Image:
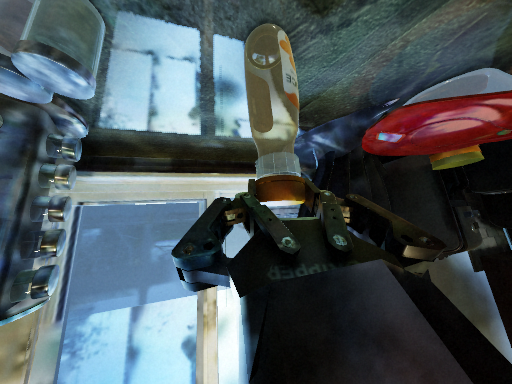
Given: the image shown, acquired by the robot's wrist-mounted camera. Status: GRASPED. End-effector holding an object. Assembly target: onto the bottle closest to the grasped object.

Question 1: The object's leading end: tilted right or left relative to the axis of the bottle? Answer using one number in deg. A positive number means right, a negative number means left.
3

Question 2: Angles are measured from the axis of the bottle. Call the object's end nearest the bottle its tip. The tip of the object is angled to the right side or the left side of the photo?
It is angled to the right side.

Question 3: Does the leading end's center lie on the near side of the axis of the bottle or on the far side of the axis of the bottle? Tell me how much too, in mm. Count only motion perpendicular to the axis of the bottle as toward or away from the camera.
Can't tell exactly from this view: probably between 14 mm to the near side and 3 mm to the far side. A closer look or another angle would help.

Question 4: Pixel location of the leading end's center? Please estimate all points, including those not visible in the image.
[278, 182]

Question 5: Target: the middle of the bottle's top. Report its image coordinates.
[278, 179]

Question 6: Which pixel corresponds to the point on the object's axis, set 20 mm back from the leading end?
[279, 200]

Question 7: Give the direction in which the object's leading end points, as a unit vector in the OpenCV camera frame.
[-0.02, -0.98, 0.20]

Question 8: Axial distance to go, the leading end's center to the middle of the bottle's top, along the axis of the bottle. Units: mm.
4 mm

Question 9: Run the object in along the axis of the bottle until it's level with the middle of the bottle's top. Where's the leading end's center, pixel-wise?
[278, 178]

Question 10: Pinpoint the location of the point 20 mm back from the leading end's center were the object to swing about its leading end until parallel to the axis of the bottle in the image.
[280, 200]
